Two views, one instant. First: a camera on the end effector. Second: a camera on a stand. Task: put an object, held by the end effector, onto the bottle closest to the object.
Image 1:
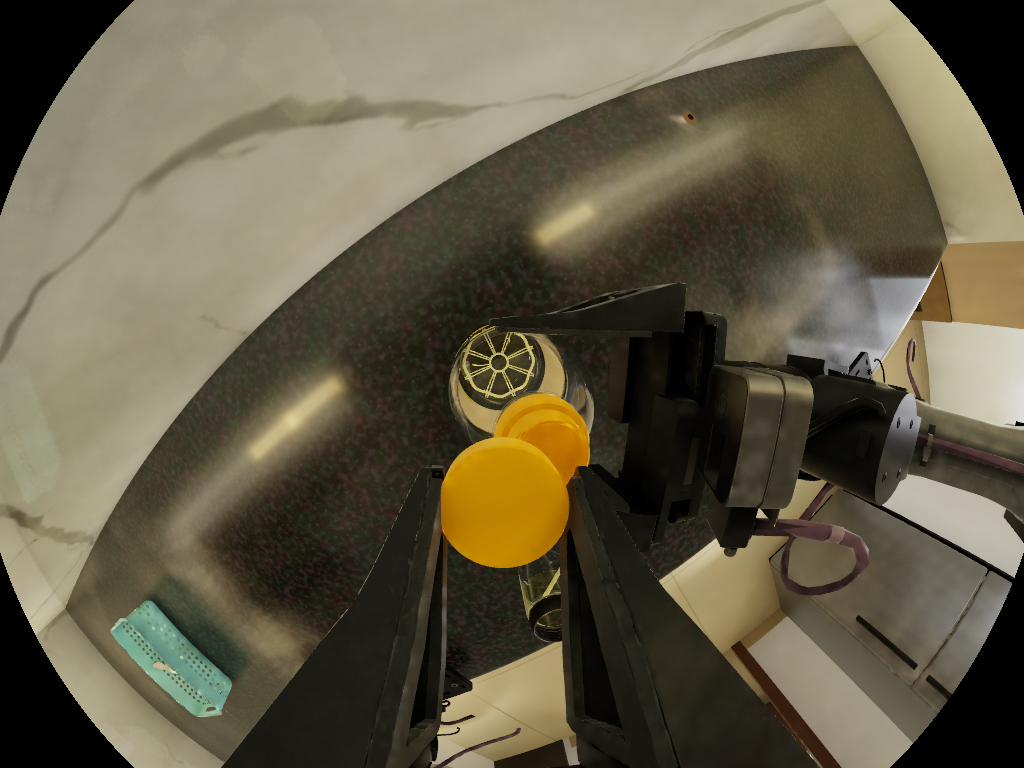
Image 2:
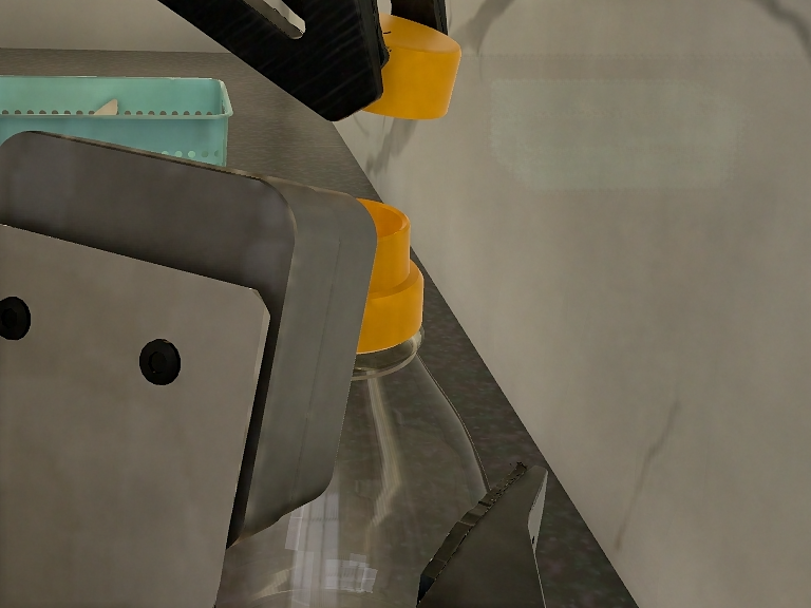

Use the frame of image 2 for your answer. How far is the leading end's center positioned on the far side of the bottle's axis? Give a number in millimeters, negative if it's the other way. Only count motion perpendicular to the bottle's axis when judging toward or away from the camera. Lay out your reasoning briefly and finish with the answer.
Image 2: leading end at [373, 93], bottle at [343, 217]
Image 1: leading end at [502, 495], bottle at [550, 458]
Let g be the gap along the axis, d the offset away from image 2's camera, and s the offset to the right in image 2
s ≈ 4.6 mm
In image 2 it looks 23.9 mm out along the axis: 0.94 g + 0.34 d = 23.9
In image 1 it looks -14.7 mm across the axis (right is positive): -0.99 d + 0.11 s = -14.7
Solving: g = 19.9 mm, d = 15.4 mm
=> +15.4
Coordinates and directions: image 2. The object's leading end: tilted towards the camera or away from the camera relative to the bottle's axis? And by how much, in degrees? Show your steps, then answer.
Leading end at [373, 93]
10 mm back along its center line: [385, 42]
If it were straight, that would be at [376, 40]
The difference has a component of 0.3 px towards the camera
At about 0.97 px/mm, that's 0.3 / 0.97 = 0.3 mm
Its tail end leans asin(0.3 / 10) = 2° that way, so its leading end points away from the camera
=> Away, 2°
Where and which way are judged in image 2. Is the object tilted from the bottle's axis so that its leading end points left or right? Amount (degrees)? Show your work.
Leading end at [373, 93]
10 mm back along its center line: [385, 42]
If it were straight, that would be at [376, 40]
The difference has a component of 9.5 px right
At about 5.35 px/mm, that's 9.5 / 5.35 = 1.8 mm
Its tail end leans asin(1.8 / 10) = 10° that way, so its leading end points left
=> Left, 10°
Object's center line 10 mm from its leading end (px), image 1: [503, 507]
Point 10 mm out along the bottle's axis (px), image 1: [557, 471]
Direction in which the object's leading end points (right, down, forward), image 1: [-0.06, 0.02, 1.00]
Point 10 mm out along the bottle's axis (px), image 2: [345, 165]
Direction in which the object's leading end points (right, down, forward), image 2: [-0.24, 0.87, 0.43]
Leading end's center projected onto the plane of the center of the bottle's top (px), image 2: [368, 192]
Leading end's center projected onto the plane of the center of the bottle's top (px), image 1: [497, 465]
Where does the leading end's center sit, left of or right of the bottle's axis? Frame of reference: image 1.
Left
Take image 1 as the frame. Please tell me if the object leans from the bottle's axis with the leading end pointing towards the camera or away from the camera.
Away
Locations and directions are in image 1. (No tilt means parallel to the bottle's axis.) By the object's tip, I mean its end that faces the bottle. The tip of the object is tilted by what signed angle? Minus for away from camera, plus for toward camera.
-10°
